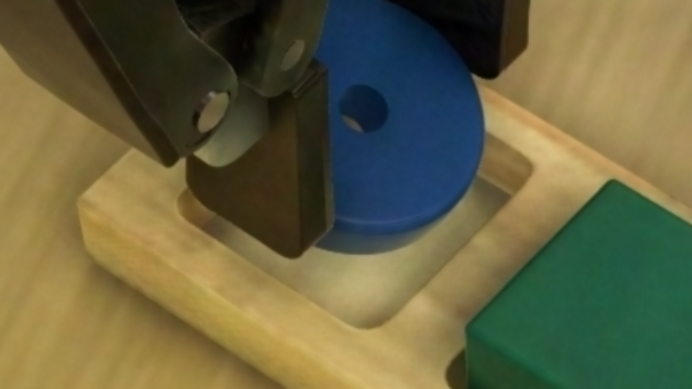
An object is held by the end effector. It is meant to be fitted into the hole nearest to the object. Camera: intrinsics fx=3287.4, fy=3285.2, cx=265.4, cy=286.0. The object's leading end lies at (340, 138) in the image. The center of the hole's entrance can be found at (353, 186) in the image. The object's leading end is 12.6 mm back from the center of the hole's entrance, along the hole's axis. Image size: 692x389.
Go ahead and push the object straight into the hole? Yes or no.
No. Swing the object's top 21° left and 15° to the far side, pivoting on its leading end. Move the object 1.3 mm right and 1.0 mm to the far side. Then push it straight in.
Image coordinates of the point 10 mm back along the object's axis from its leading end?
(362, 108)
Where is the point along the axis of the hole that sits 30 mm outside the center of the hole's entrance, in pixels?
(342, 53)
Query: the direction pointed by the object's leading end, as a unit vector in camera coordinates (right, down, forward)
[-0.30, 0.38, 0.88]
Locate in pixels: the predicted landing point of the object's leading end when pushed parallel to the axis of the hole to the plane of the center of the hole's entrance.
(345, 192)
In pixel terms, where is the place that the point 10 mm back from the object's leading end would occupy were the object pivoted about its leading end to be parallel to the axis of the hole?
(336, 93)
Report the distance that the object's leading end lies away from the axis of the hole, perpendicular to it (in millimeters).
1.6 mm
